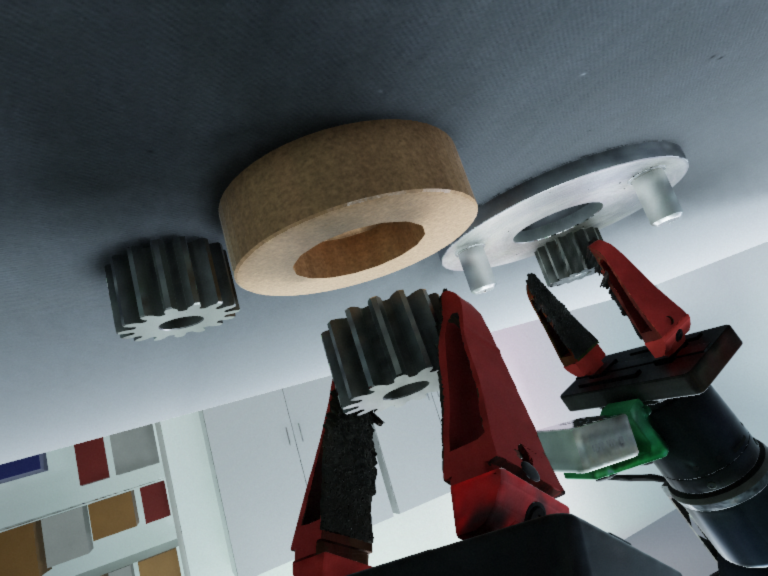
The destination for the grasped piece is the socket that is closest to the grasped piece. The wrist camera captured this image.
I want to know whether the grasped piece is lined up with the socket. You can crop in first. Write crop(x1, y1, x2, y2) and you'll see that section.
crop(230, 140, 540, 450)
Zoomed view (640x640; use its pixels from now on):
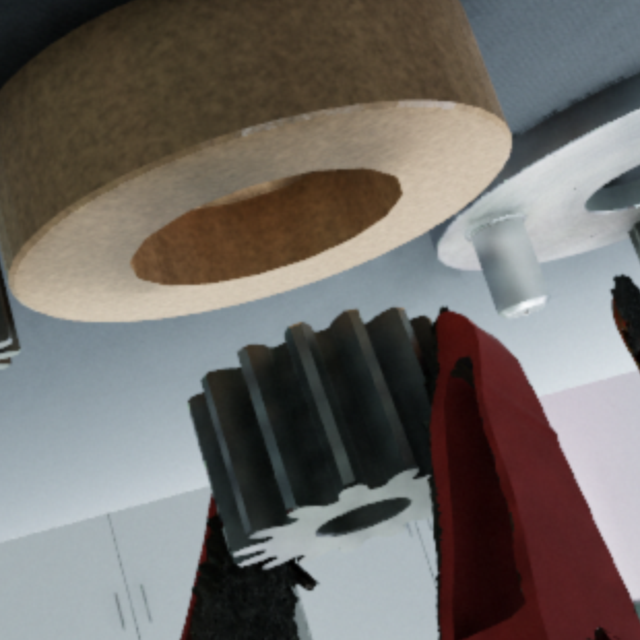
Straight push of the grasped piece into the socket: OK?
Not yet. Swing the grasped piece's rear end 12° to the far side, pivoting on its leading end. Then push it straight in.
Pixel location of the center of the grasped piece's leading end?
[313, 372]
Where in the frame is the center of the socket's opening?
[268, 232]
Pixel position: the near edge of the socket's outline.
[253, 185]
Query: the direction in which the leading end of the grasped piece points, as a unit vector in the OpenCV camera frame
[-0.31, -0.86, 0.41]
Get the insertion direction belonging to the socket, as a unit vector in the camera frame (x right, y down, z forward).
[-0.29, -0.93, 0.22]
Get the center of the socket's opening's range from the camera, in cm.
17.3 cm
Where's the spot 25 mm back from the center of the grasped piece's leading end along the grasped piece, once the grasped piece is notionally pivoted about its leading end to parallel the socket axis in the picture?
[359, 521]
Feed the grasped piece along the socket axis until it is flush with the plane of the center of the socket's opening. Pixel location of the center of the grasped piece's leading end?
[270, 232]
